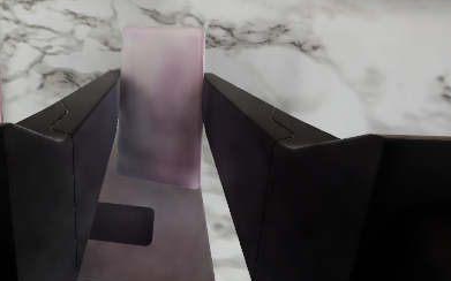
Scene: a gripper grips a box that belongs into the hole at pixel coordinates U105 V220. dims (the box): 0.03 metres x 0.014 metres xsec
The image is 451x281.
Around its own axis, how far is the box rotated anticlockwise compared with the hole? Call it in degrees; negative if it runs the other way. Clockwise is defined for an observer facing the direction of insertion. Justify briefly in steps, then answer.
Across its leading end, its midline runs from [121, 168] to [201, 182]
Matched to the hole, that would run from [119, 171] to [201, 178]
So it's rolled about 10° clockwise
Answer: -10

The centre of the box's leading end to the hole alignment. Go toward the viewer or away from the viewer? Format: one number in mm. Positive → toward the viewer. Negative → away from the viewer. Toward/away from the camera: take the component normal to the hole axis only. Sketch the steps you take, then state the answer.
Leading end at [159, 174], hole at [105, 220]
Gap along the axis ≈ 11.5 mm
Pushed straight in, it lands at [158, 206]
Its miss has a component of 15.7 px away from the viewer
Scale that way ≈ 2.1 px/mm
Offset = 15.7 / 2.1 = 7.5 mm
Answer: 7.5

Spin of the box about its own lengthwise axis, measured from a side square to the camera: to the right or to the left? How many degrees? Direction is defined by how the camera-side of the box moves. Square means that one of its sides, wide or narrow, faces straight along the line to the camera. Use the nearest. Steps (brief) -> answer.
Across its leading end, its midline runs from [121, 168] to [201, 182]
Square to the camera, that would run from [119, 171] to [200, 177]
So it's rolled about 11° to the left
Answer: Left, 11°

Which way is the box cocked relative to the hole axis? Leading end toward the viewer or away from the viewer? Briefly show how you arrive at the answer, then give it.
If it were straight, the box would be seen about 59° from end-on
It's seen about 64° from end-on
Its back end leans 64 - 59 = 5° away from the viewer, so its leading end points toward the viewer
Answer: Toward

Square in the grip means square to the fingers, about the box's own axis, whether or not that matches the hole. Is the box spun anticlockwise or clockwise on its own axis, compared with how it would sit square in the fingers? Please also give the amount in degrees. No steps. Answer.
Clockwise, 15°

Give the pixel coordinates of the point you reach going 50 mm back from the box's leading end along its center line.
[164, 37]

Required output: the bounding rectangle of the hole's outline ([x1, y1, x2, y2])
[48, 198, 155, 247]

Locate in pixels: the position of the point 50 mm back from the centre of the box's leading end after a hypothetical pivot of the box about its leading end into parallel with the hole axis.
[165, 38]
